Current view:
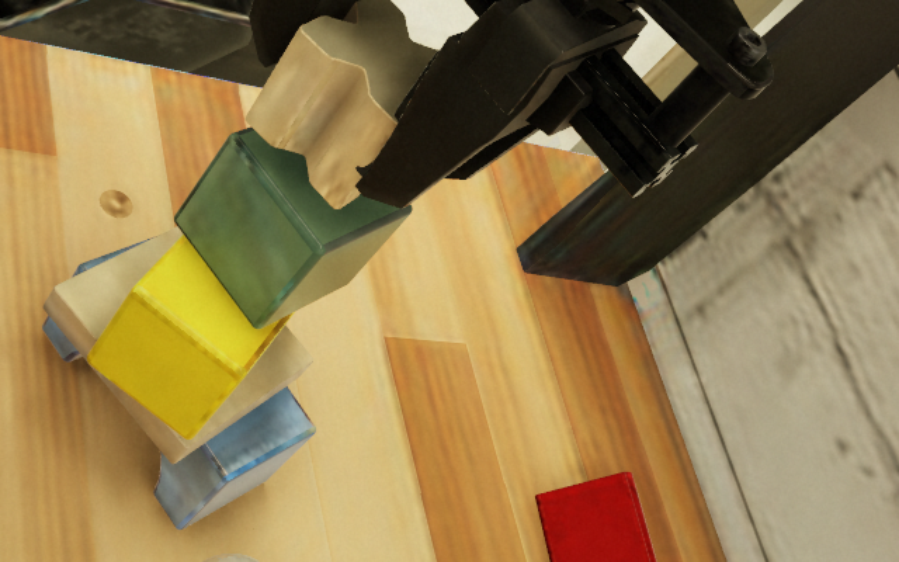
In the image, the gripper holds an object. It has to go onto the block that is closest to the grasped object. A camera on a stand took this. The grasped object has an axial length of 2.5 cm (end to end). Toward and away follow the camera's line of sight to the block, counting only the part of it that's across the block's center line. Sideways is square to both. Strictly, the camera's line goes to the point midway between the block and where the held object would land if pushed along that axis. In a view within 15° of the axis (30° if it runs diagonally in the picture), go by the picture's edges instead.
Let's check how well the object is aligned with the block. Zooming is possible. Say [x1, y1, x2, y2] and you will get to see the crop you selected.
[100, 0, 460, 360]
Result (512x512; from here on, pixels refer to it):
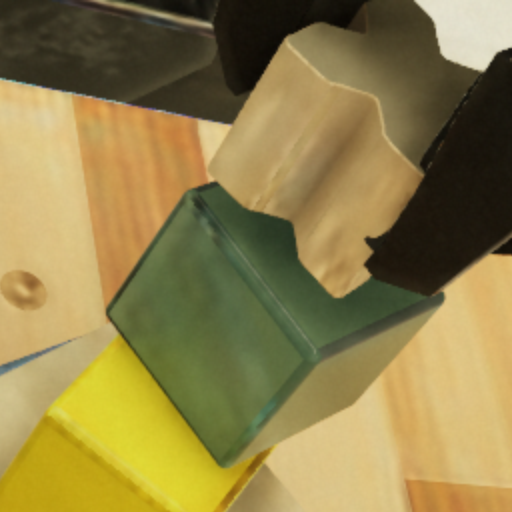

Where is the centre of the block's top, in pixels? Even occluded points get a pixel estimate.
[322, 243]

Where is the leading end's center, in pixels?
[325, 200]

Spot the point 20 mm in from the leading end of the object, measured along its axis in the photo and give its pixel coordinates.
[393, 101]

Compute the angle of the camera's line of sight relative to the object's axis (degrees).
49°

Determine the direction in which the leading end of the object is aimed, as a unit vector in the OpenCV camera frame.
[-0.49, 0.55, 0.68]

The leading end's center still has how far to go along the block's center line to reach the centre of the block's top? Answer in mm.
8.1 mm

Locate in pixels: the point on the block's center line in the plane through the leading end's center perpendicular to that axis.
[350, 208]

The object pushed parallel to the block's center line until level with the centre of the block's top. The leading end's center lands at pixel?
[298, 236]

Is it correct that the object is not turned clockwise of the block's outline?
Yes

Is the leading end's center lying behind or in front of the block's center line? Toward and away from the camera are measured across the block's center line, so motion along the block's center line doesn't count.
In front

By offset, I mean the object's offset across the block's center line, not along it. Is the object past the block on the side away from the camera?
No

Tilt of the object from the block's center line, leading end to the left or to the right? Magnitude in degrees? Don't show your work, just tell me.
Right, 2°

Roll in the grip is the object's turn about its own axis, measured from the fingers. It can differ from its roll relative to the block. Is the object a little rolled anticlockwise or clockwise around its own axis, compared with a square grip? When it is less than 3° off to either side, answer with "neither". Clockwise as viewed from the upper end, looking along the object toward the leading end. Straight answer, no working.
Anticlockwise
